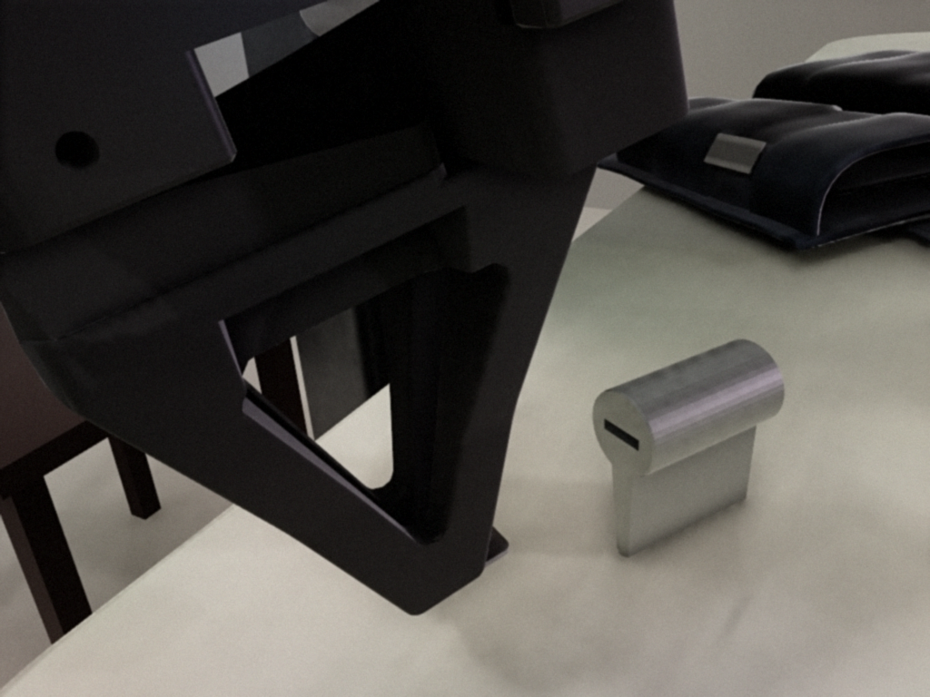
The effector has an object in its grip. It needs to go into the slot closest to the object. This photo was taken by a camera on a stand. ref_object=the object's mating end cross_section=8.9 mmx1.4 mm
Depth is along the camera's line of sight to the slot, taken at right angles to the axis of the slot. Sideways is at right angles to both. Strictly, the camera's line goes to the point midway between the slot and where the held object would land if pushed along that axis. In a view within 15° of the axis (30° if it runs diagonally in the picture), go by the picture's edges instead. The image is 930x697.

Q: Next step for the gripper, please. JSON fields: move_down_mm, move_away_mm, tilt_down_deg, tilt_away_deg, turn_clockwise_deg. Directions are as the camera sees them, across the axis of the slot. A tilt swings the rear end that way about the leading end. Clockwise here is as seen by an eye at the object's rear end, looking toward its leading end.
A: {"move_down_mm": -7.3, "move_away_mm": -5.8, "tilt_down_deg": -6, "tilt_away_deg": -5, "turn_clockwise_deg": -13}
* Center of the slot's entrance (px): (621, 434)
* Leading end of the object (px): (498, 532)
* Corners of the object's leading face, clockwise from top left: (484, 514), (512, 546), (512, 551), (485, 519)
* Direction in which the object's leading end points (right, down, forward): [0.84, -0.40, 0.37]
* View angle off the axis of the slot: 57 degrees
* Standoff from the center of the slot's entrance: 28 mm
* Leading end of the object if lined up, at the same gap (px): (493, 488)
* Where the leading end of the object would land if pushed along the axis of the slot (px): (622, 476)
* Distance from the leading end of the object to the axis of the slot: 9 mm
